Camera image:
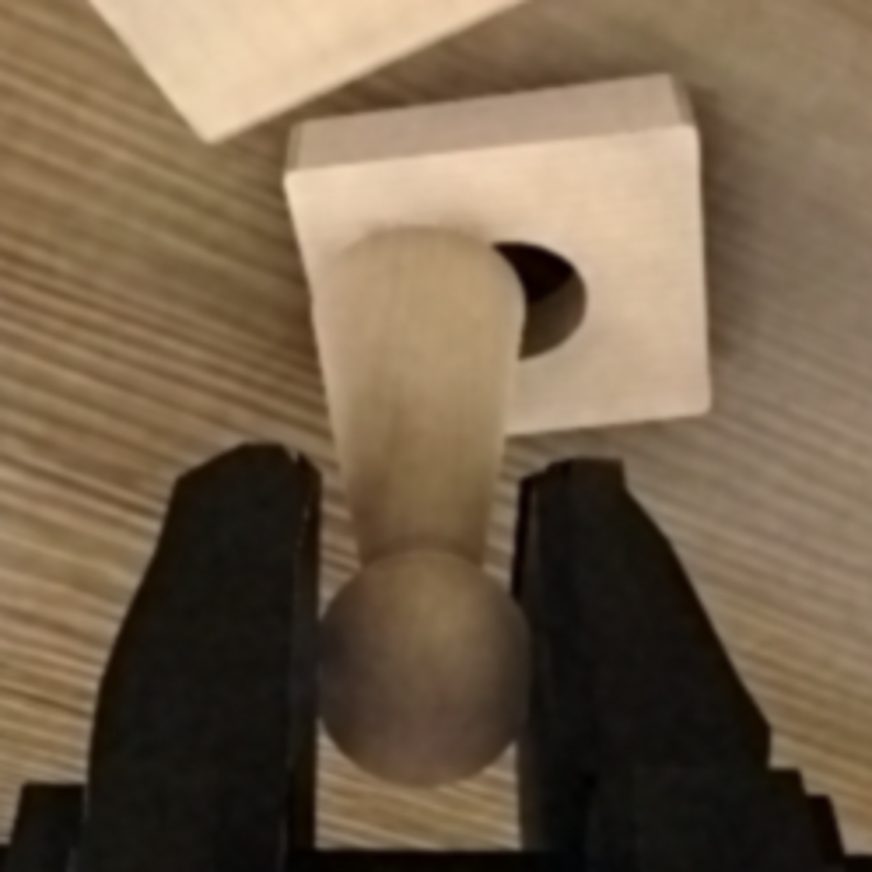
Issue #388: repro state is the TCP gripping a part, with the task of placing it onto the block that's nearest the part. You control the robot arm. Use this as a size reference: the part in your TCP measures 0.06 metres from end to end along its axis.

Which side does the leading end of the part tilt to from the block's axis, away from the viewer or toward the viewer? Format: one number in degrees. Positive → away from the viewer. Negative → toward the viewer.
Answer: 0

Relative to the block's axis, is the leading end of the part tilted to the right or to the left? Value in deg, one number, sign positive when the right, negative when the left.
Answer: -1

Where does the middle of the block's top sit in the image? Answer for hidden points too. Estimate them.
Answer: (510, 301)

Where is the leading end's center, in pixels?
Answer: (418, 307)

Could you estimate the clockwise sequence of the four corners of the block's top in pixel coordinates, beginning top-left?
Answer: (279, 171), (697, 122), (715, 416), (349, 453)

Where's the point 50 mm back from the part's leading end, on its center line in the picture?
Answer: (422, 666)

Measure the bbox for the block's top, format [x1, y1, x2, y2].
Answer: [279, 122, 715, 453]

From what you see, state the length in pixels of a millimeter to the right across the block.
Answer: 8.7

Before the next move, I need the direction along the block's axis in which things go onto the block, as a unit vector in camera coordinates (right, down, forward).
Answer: [0.01, -0.59, 0.80]

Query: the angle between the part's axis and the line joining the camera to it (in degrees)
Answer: 40°

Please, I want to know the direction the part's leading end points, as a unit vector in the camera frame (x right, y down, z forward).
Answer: [-0.01, -0.59, 0.81]

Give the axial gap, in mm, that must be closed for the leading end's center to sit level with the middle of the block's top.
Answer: 1.0 mm

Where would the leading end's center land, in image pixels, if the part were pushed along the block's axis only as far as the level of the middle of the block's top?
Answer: (418, 301)

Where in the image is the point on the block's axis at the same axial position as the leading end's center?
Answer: (510, 306)

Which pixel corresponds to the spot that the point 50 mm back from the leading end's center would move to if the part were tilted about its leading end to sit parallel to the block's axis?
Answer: (412, 669)

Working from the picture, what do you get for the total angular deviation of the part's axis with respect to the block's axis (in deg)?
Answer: 1°
